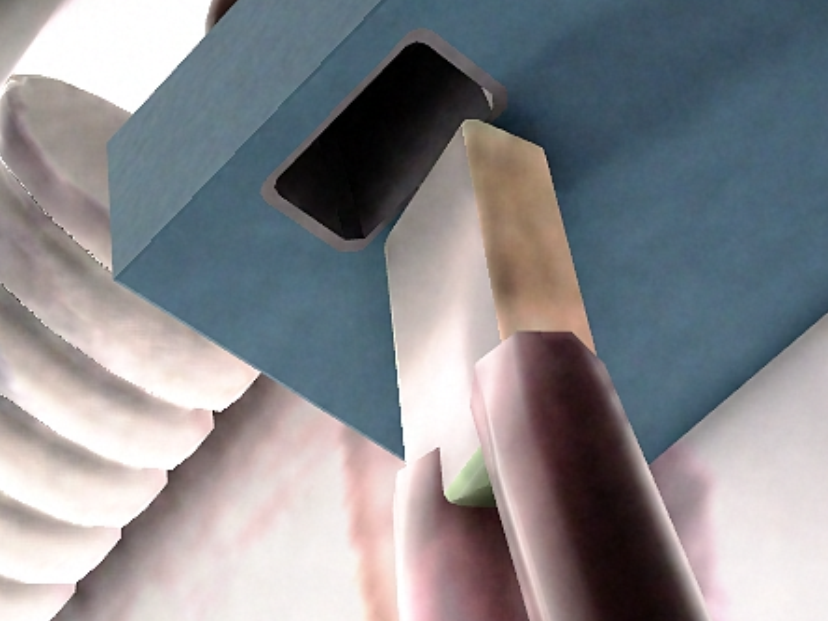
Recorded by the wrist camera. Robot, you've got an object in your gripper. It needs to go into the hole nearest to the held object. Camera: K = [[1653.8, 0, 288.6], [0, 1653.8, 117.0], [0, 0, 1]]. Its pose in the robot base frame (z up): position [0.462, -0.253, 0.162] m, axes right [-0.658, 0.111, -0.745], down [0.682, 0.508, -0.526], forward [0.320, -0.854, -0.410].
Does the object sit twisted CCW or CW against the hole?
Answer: It sits twisted 15° CCW.
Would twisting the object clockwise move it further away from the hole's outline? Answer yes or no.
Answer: No
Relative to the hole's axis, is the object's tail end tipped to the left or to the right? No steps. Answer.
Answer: left
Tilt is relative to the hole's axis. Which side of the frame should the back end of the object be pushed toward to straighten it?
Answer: Right
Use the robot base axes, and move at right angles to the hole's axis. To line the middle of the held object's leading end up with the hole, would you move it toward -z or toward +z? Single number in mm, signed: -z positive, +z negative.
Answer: -11.2
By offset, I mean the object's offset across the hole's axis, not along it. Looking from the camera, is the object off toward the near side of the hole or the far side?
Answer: Far side
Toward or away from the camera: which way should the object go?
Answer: Toward the camera
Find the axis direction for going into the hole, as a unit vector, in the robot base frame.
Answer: [0.01, -1.00, 0.00]
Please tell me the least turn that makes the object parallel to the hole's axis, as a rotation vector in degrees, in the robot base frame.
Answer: [-4, 0, 1]
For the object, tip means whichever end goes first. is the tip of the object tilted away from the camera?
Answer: yes
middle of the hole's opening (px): (384, 145)
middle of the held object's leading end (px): (459, 196)
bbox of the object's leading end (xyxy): [387, 121, 531, 269]
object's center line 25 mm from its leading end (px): (490, 312)
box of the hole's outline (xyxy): [267, 35, 502, 247]
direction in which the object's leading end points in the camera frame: [-0.04, -0.47, 0.88]
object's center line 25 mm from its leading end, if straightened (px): (505, 317)
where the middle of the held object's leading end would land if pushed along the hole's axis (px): (455, 184)
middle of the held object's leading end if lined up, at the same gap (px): (388, 156)
